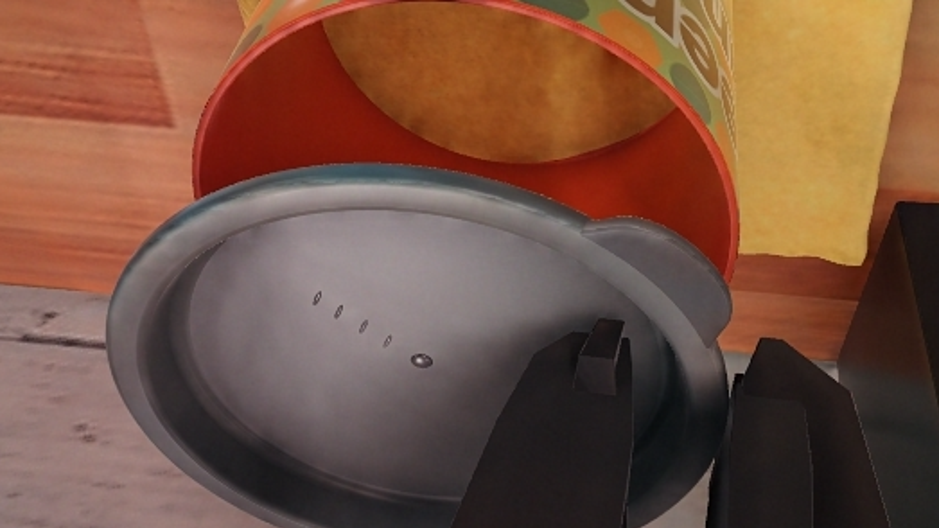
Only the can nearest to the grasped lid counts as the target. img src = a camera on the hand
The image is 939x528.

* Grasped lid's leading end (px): (426, 365)
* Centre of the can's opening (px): (463, 238)
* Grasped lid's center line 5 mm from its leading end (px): (420, 400)
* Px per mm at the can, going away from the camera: 6.2
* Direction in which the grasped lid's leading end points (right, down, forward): [0.07, -0.74, 0.67]
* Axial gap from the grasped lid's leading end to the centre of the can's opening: 14 mm
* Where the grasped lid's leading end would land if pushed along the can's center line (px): (447, 274)
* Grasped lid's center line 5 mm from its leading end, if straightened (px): (418, 400)
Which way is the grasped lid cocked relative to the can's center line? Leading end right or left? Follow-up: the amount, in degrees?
1.8 degrees left
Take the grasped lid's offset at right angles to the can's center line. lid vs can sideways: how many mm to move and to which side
1 mm, right
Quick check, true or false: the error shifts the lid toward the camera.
False
